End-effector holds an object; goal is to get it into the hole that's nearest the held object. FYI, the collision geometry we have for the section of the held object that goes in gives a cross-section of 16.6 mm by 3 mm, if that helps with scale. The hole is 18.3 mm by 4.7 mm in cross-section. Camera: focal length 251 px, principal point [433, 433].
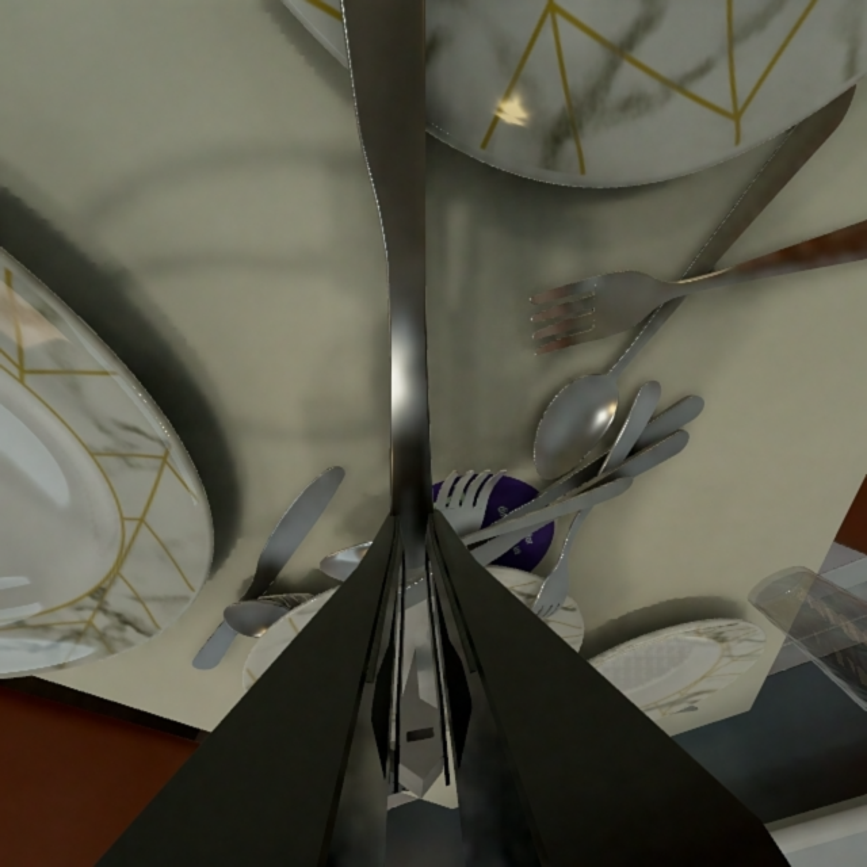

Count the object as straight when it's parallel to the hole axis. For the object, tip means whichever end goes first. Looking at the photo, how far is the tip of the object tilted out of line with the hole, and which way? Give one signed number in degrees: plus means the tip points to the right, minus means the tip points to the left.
3°
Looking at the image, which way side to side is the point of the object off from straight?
Right
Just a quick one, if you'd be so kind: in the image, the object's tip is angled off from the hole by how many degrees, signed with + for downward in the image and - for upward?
+5°
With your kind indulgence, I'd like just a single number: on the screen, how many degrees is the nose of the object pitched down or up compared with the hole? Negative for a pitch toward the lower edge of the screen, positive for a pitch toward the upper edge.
-5°
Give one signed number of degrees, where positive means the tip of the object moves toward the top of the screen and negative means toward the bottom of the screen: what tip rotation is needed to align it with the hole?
5
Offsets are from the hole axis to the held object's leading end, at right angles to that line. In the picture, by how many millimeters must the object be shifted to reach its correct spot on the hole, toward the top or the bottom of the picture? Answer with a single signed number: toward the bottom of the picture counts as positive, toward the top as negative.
+5.3 mm
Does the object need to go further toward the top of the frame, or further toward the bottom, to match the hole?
Further toward the bottom
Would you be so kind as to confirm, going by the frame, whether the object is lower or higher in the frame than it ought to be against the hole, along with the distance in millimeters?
Higher, 5.3 mm
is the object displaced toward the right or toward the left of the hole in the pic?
toward the left
